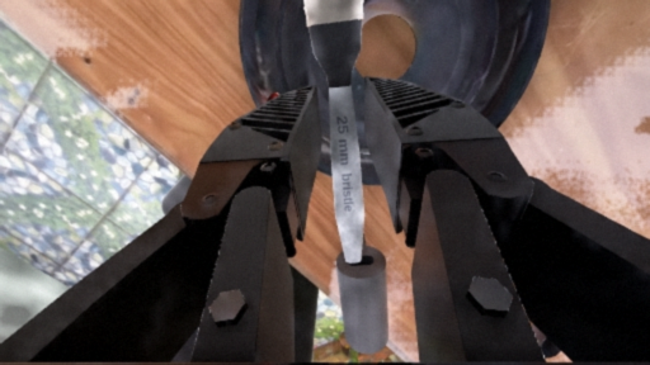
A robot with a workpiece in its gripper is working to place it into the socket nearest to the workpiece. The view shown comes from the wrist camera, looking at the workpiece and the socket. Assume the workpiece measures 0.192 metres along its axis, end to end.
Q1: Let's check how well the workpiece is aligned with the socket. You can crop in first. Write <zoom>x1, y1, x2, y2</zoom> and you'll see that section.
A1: <zoom>290, 180, 420, 310</zoom>
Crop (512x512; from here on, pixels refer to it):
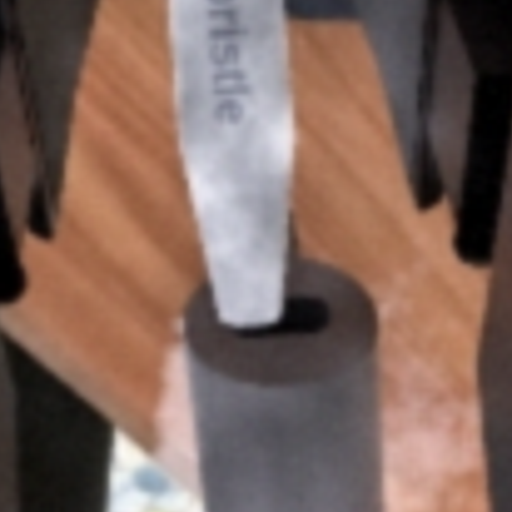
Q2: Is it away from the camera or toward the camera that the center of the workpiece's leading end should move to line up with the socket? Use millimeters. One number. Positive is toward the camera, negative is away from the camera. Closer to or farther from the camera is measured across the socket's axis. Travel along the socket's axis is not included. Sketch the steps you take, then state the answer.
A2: Leading end at (249, 310), socket at (278, 315)
Gap along the axis ≈ 7.3 mm
Pushed straight in, it lands at (253, 349)
Its miss has a component of 32.5 px toward the camera
Scale that way ≈ 4.55 px/mm
Offset = 32.5 / 4.55 = 7.1 mm
So: -7.1
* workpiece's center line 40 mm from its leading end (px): (231, 71)
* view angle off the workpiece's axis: 48°
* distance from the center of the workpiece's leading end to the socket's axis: 8.3 mm
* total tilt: 2°
